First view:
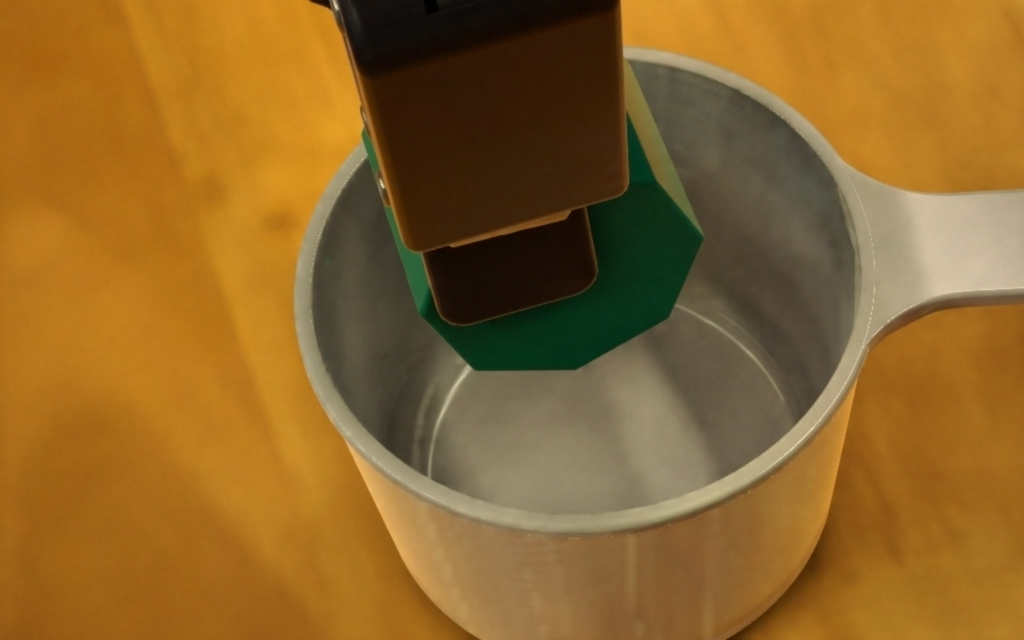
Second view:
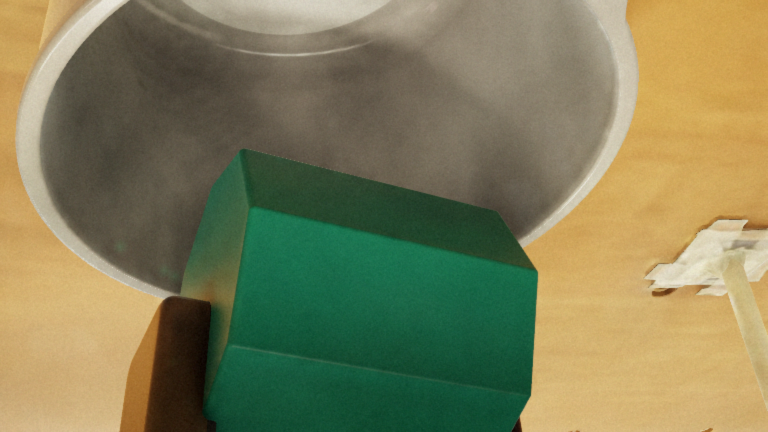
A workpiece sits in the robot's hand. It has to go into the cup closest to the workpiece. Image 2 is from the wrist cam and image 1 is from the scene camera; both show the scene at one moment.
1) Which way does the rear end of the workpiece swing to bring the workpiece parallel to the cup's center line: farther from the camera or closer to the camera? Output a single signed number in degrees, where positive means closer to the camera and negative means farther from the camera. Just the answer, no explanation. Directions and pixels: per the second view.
15

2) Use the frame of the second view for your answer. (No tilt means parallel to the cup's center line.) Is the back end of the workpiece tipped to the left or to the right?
left

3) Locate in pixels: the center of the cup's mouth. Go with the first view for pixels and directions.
(584,272)

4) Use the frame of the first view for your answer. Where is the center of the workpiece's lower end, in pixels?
(586,254)

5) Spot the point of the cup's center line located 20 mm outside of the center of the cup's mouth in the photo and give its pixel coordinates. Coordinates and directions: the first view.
(574,193)

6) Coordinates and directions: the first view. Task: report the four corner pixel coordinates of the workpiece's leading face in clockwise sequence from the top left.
(500,197), (606,136), (679,315), (566,378)

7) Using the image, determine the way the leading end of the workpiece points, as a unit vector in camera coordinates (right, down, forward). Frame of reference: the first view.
[0.45, 0.51, 0.73]

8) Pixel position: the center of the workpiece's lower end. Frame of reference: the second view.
(355,197)

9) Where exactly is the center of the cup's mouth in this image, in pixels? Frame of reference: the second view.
(341,165)

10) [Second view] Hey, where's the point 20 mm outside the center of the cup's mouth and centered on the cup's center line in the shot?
(363,284)

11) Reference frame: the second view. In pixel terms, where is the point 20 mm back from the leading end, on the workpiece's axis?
(339,338)

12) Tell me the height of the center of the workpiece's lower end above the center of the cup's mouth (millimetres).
6.0

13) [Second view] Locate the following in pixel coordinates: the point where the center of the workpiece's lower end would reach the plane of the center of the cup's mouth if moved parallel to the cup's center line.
(349,164)

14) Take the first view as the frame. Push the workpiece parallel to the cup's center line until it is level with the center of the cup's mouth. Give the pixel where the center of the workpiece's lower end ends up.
(589,276)

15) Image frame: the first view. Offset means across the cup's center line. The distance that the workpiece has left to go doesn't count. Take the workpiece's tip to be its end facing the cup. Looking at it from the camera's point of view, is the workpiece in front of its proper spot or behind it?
front

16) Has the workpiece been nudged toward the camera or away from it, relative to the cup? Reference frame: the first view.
Toward it
